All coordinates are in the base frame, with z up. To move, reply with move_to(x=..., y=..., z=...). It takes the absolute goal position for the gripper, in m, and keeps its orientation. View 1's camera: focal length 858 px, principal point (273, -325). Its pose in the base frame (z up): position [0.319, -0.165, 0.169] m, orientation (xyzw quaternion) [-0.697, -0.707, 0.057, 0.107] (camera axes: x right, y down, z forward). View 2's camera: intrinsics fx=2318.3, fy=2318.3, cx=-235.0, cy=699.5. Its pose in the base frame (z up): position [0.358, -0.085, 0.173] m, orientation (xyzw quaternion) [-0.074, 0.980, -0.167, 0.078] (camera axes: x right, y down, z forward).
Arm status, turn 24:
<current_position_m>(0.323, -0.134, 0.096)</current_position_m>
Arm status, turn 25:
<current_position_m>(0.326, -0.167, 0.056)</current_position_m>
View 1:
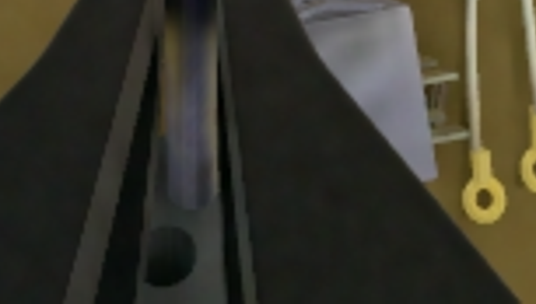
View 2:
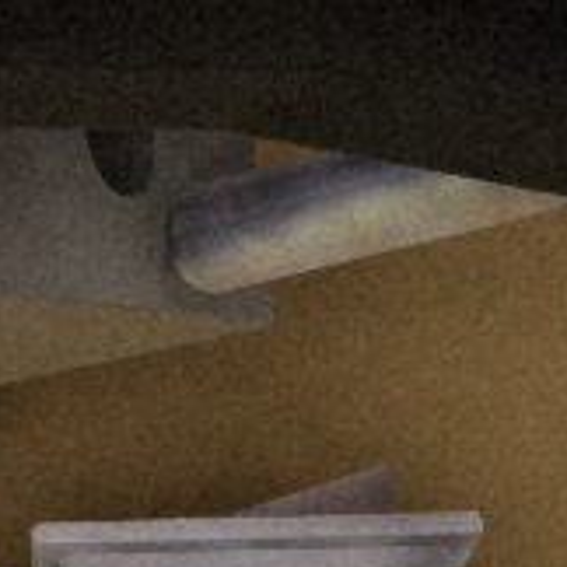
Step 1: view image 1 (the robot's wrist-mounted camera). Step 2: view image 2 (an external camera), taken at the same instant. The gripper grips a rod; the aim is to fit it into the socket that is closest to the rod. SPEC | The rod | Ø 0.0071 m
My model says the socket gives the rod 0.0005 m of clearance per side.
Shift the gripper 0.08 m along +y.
move_to(x=0.326, y=-0.087, z=0.056)
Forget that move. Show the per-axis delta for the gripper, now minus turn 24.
(0.003, -0.033, -0.040)
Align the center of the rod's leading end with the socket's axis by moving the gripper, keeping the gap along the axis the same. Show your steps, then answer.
Now at (0.326, -0.167, 0.056)
Move by (0.005, -0.003, 0.007)
x: 0.326 + 0.005 = 0.331
y: -0.167 - 0.003 = -0.170
z: 0.056 + 0.007 = 0.063
Answer: move_to(x=0.331, y=-0.170, z=0.063)
